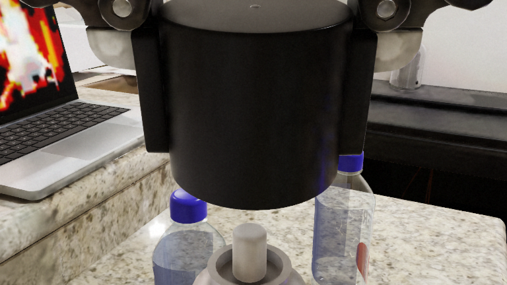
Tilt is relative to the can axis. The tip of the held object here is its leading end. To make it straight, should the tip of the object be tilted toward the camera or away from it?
The tip should be tilted 8.3° toward the camera.
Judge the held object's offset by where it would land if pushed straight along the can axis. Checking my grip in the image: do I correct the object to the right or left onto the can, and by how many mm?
Left, 1 mm
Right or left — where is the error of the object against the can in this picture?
Right
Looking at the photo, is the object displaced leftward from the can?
No
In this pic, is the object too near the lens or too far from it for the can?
Too near
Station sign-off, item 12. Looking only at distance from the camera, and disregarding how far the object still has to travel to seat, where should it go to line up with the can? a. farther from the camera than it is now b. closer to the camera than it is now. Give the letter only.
a
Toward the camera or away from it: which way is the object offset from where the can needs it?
Toward
